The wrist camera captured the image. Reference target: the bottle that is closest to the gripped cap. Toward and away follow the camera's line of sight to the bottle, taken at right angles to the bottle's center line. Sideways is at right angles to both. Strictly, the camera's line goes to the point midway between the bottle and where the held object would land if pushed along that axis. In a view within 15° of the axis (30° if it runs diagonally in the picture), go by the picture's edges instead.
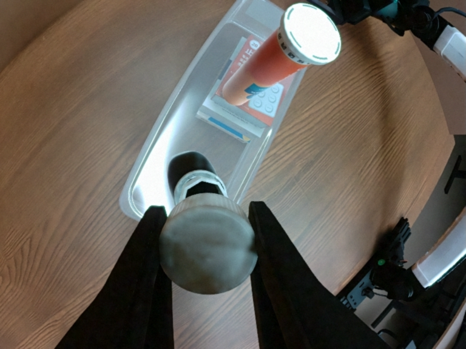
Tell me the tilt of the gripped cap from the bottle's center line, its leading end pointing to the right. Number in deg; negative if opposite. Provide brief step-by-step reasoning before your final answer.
Leading end at (207, 235)
10 mm back along its center line: (207, 247)
If it were straight, that would be at (213, 246)
The difference has a component of 5.4 px to the left
At about 3.28 px/mm, that's 5.4 / 3.28 = 1.6 mm
Its rear end leans asin(1.6 / 10) = 9° that way, so its leading end points to the right
=> 9
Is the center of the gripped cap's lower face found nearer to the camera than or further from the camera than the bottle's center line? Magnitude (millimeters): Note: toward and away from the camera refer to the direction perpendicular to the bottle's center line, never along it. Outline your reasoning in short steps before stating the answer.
Leading end at (207, 235), bottle at (204, 202)
Gap along the axis ≈ 37.1 mm
Pushed straight on, it lands at (194, 209)
Its miss has a component of 1.0 px further from the camera
Scale that way ≈ 1.95 px/mm
Offset = 1.0 / 1.95 = 0.5 mm
=> Further, 0.5 mm
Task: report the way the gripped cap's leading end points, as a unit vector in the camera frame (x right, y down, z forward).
[-0.10, -0.12, 0.99]
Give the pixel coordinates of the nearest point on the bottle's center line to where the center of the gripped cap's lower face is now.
(222, 224)
